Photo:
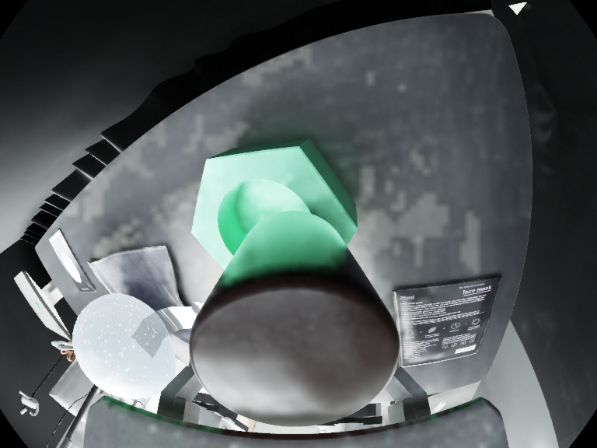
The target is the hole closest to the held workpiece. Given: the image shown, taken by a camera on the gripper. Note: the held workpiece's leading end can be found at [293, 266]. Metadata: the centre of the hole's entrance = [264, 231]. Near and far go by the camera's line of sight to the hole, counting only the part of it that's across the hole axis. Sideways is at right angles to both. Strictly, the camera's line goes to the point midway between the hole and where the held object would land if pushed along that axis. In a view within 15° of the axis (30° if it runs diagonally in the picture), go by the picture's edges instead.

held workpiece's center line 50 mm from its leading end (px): [293, 303]
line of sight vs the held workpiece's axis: 24 degrees
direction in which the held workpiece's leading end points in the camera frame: [-0.02, -0.23, 0.97]
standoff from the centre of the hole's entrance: 20.8 mm
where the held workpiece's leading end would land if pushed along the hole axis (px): [298, 251]
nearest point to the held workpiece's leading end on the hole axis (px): [255, 244]
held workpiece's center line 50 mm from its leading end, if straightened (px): [276, 317]

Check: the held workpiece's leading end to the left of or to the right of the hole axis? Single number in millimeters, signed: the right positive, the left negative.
32.1

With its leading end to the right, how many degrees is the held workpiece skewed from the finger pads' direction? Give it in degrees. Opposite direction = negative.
0

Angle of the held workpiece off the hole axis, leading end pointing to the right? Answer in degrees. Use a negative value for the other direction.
-5

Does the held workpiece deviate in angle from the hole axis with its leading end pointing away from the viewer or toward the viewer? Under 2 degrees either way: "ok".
away

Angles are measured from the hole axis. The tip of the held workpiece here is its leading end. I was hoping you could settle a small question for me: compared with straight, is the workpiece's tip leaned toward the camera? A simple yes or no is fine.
No

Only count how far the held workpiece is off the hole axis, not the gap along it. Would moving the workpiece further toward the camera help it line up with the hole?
Yes

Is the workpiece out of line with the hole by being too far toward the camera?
No
